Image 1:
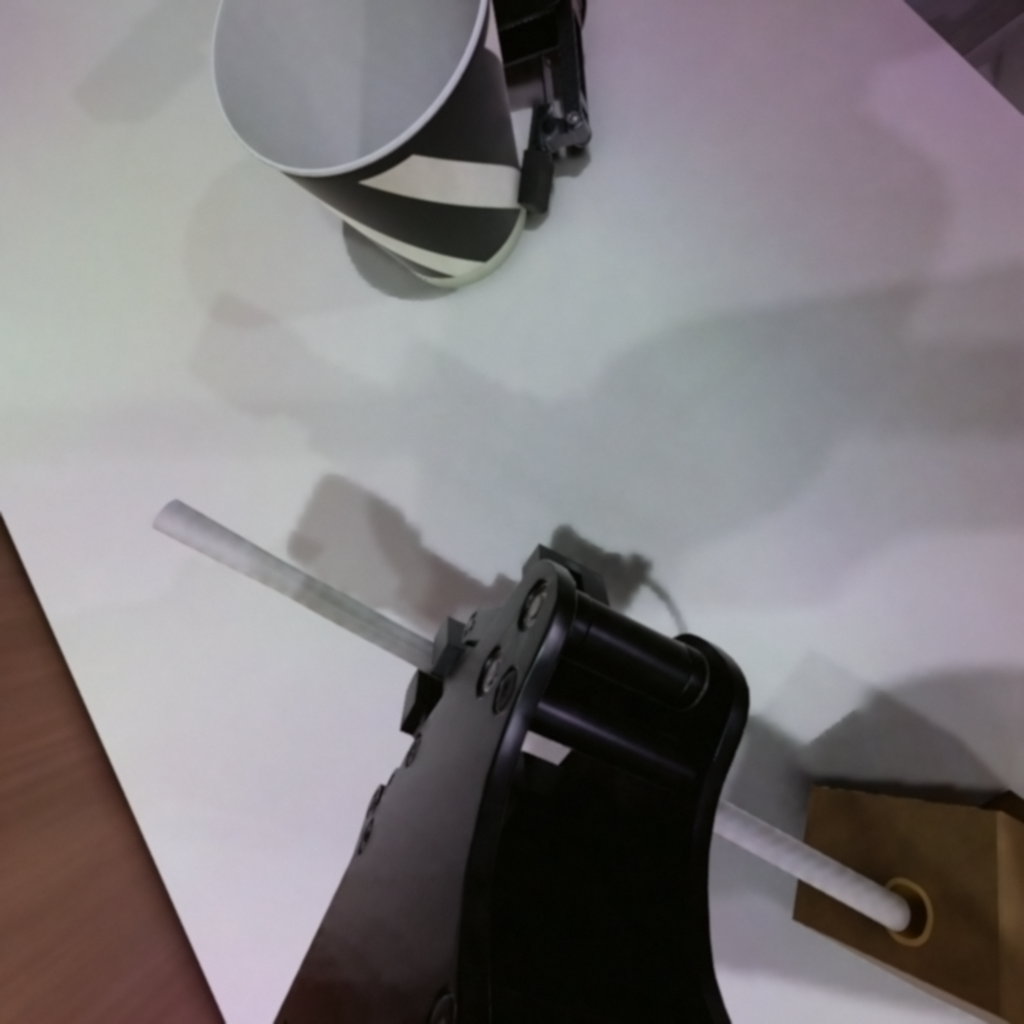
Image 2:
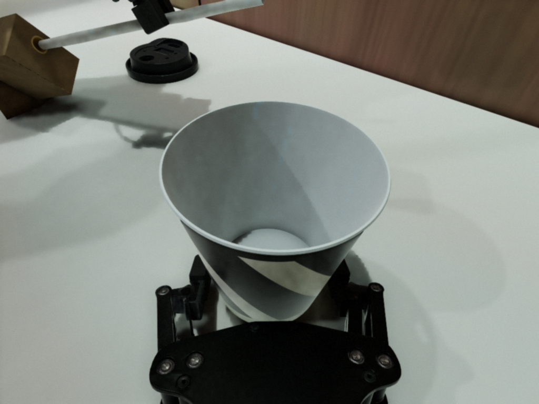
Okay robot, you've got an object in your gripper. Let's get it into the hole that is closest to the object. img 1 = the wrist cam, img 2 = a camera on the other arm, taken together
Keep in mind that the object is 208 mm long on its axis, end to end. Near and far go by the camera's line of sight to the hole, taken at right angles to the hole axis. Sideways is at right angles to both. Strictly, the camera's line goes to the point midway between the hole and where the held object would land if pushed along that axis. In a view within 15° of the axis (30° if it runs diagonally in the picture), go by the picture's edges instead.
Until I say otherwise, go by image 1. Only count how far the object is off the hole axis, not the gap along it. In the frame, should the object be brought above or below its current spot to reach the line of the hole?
Above
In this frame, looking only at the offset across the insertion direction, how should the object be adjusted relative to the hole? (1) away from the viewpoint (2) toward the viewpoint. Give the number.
2
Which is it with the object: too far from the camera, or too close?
Too far from the camera, 2 mm.
